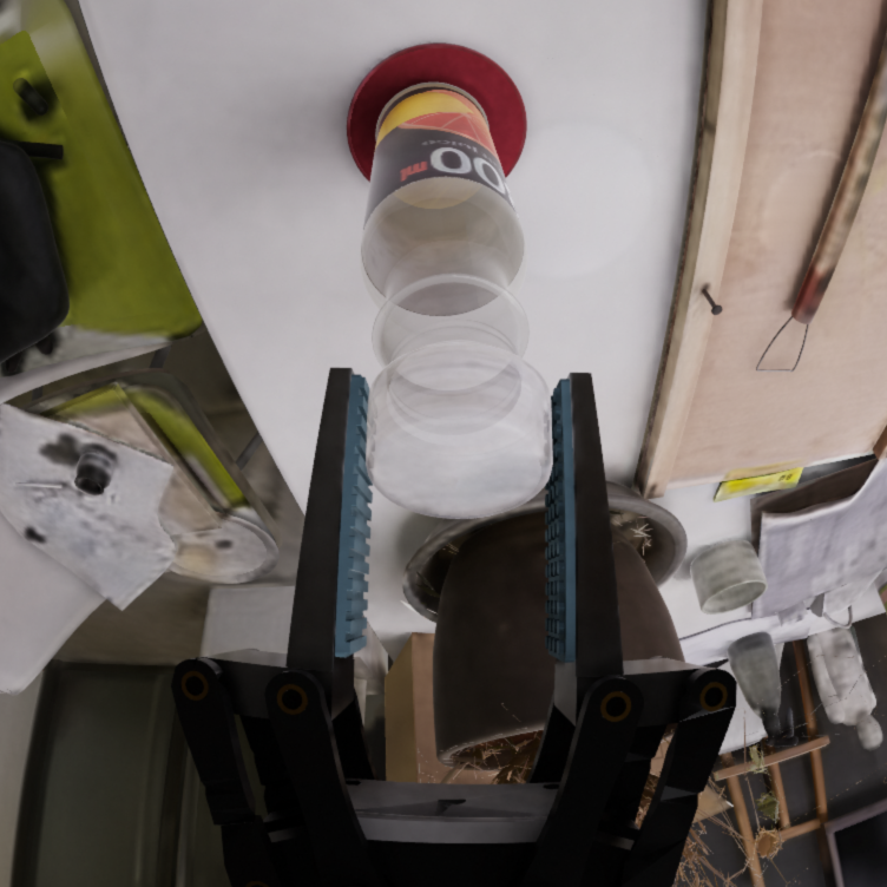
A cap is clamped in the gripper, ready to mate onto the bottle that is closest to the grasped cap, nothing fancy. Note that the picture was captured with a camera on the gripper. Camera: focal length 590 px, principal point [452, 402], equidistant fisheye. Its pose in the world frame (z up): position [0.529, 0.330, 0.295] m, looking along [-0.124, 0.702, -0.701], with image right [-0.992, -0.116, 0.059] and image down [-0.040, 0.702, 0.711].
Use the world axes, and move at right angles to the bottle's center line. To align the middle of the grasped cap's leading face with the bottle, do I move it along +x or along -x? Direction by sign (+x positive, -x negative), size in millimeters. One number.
0.4
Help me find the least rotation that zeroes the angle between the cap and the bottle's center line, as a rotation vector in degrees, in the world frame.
[5, -3, 0]
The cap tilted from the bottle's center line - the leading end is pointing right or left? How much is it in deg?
4° right
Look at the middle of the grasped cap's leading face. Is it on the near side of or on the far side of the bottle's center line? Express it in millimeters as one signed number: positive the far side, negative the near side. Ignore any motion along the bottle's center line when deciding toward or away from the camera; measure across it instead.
-1.6
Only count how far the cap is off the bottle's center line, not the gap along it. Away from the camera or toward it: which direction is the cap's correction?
Away from the camera.
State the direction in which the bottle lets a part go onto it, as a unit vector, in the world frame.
[0.00, 0.00, -1.00]
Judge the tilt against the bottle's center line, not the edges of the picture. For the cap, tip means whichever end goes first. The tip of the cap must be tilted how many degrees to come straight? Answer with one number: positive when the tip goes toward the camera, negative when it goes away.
-4°
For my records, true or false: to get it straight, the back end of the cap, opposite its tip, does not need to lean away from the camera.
True
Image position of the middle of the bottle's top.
[454, 382]
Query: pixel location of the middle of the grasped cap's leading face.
[459, 403]
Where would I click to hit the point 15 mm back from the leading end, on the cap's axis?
[459, 456]
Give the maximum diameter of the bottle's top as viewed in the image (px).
136
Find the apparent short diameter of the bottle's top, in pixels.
98
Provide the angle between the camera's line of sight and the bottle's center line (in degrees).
44
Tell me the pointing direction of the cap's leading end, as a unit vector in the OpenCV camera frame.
[0.01, -0.76, 0.64]
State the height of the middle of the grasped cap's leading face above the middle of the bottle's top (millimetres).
8.8
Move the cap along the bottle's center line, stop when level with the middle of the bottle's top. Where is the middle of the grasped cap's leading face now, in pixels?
[456, 377]
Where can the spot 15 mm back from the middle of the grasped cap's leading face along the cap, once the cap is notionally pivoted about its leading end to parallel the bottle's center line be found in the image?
[464, 453]
